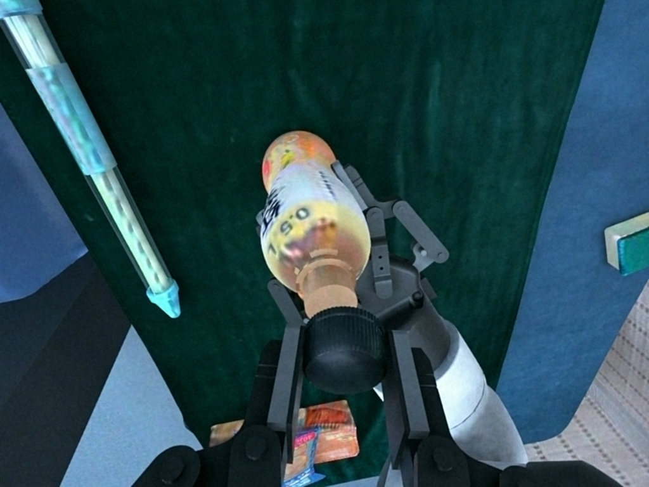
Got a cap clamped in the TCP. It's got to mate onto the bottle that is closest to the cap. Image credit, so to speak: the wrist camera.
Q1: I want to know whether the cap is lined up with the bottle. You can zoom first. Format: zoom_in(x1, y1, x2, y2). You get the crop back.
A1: zoom_in(210, 170, 420, 380)
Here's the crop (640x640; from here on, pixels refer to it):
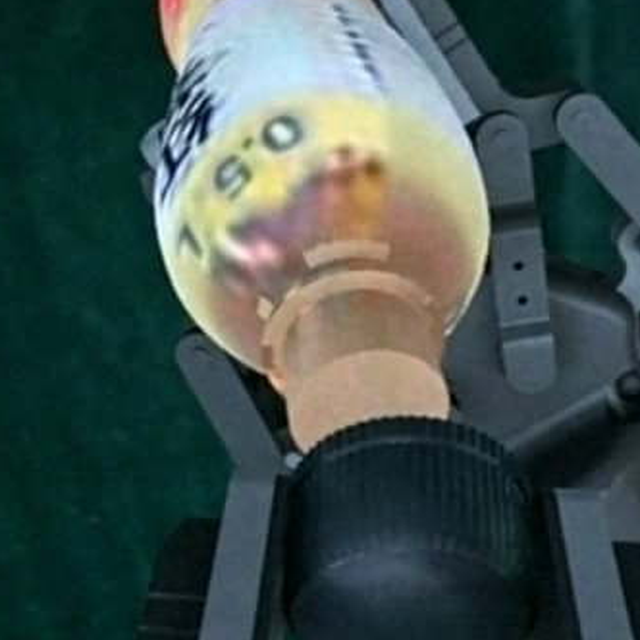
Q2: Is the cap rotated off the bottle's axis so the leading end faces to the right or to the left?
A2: right
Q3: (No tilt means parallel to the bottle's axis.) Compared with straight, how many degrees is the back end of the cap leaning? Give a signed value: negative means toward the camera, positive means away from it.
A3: +2°
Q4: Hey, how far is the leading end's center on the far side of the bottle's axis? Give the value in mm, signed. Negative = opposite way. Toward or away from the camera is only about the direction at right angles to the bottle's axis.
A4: -11.3
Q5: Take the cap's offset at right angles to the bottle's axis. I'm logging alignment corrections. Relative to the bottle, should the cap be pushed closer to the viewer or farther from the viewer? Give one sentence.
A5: It should be pushed farther from the viewer.
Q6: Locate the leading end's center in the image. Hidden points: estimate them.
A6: (408, 497)
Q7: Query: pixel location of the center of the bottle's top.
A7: (370, 413)
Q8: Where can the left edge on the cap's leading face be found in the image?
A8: (291, 508)
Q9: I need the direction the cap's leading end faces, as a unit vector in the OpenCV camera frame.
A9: [0.04, -0.60, 0.80]
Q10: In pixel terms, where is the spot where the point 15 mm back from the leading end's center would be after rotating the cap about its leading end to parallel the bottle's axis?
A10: (433, 598)
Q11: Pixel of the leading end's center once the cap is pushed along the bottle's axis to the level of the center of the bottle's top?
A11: (372, 355)
